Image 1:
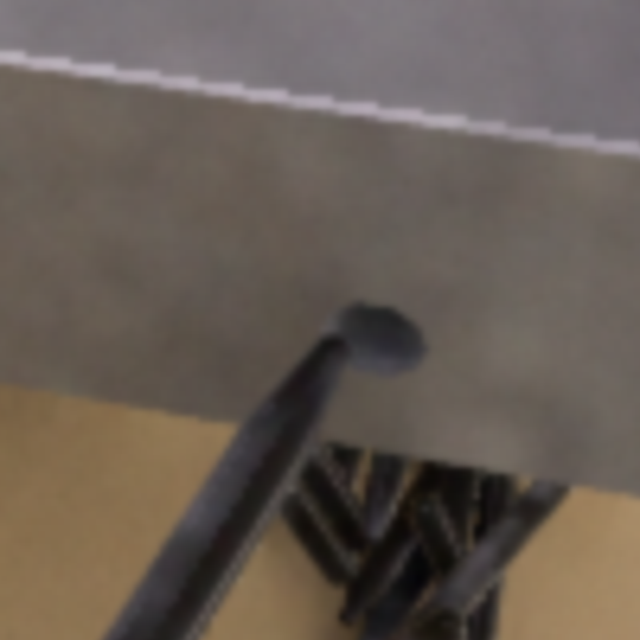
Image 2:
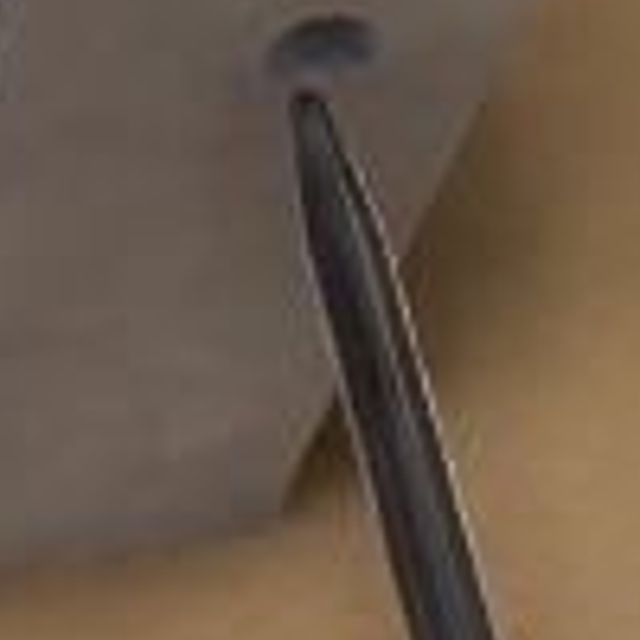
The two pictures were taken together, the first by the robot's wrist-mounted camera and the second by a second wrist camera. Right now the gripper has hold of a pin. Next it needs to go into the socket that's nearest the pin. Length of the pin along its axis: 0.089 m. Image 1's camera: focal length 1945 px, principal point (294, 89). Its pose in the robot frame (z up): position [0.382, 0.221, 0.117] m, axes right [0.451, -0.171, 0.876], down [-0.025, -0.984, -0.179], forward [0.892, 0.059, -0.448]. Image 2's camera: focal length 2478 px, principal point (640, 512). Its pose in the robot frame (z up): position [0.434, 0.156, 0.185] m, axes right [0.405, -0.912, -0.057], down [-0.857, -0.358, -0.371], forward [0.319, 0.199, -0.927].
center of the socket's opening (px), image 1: (374, 340)
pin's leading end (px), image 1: (340, 339)
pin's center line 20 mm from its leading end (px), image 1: (180, 594)
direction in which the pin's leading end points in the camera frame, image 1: [0.48, -0.67, 0.57]
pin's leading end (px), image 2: (302, 91)
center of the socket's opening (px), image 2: (323, 52)
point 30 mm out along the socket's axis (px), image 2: (457, 508)
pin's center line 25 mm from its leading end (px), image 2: (415, 501)
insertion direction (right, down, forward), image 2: [-0.29, -0.88, 0.37]
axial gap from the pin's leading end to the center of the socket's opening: 1 mm
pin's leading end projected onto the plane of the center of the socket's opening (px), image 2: (297, 73)
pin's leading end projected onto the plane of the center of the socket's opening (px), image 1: (344, 324)
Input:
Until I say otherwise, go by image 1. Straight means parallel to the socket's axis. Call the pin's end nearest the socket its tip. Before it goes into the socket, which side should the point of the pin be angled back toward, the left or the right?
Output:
It should be angled back toward the left.
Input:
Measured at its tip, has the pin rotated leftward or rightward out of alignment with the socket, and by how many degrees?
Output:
Rightward, 14°
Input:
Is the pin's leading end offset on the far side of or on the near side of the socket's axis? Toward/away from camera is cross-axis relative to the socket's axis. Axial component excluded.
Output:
near side
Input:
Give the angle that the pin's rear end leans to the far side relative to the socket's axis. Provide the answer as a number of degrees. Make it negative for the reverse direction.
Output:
+9
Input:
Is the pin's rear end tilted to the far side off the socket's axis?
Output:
yes
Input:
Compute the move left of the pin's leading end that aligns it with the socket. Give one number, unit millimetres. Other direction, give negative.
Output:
-2
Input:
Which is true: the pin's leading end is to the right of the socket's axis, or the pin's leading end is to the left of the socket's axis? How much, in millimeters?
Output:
left, 2 mm
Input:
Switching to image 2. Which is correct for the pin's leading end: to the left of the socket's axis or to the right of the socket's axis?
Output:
left
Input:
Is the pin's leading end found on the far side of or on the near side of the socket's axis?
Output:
far side
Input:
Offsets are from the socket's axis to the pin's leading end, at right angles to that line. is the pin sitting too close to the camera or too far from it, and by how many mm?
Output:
too far from the camera, 1 mm
